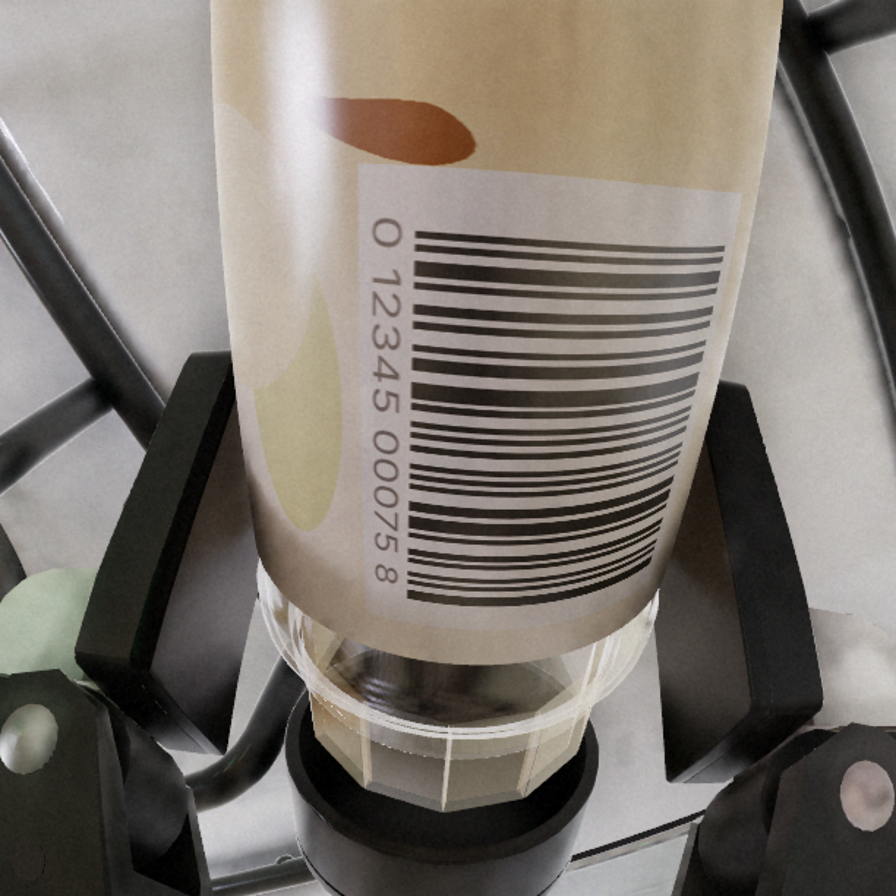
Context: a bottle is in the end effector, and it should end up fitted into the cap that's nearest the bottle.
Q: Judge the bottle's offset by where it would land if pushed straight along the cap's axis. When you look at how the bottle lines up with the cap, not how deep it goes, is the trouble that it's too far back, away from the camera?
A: Yes
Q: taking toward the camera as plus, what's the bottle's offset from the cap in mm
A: -1.9 mm
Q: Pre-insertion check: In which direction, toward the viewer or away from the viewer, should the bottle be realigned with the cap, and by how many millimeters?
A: Toward the viewer, 1.9 mm
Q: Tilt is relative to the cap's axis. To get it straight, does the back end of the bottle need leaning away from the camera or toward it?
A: Away from the camera
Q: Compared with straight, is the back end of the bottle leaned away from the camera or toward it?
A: Toward the camera
